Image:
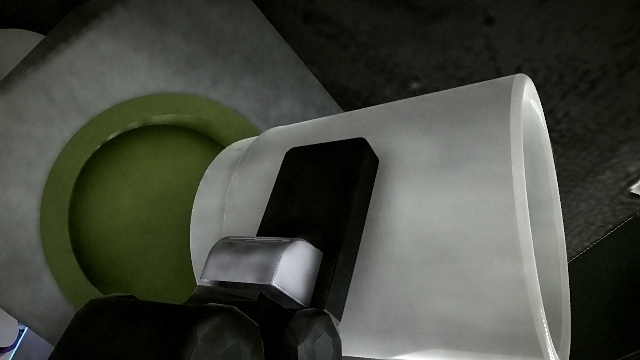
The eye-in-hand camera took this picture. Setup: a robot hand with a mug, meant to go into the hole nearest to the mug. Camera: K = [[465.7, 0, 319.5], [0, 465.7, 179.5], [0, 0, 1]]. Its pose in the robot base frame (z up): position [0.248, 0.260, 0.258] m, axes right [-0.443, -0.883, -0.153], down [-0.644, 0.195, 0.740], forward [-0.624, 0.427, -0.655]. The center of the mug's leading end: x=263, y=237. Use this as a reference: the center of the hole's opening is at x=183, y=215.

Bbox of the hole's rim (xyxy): [67, 114, 276, 319]
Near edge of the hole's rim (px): x=68, y=212
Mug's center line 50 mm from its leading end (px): x=404, y=227
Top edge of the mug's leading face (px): x=259, y=140
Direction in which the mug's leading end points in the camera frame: [-0.85, 0.12, 0.52]
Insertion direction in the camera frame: [-0.52, 0.08, 0.85]
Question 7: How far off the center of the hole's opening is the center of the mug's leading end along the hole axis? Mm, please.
Unclear from nearly end-on: about 14 to 32 mm. A side view would help.
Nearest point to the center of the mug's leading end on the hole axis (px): x=201, y=214
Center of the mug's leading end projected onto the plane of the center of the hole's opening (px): x=240, y=236
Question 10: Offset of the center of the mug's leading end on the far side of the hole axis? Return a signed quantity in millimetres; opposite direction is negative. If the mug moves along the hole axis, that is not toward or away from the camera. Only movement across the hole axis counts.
+21.2
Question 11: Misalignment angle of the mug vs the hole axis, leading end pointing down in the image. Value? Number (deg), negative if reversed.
+4.3
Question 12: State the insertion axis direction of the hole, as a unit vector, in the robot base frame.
[-0.35, 0.84, -0.42]
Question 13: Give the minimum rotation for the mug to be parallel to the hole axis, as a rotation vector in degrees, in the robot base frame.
[-19, 2, 20]
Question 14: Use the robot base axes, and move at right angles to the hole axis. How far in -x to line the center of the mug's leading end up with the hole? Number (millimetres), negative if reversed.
-19.9
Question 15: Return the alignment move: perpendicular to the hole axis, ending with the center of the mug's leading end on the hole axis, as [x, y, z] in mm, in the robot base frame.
[19.9, 10.0, 3.1]
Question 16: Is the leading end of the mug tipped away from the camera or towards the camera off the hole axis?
Towards
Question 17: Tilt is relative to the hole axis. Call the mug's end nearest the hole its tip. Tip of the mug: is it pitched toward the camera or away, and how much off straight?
Toward, 26.7°
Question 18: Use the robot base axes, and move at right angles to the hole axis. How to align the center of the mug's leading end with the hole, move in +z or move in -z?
+z
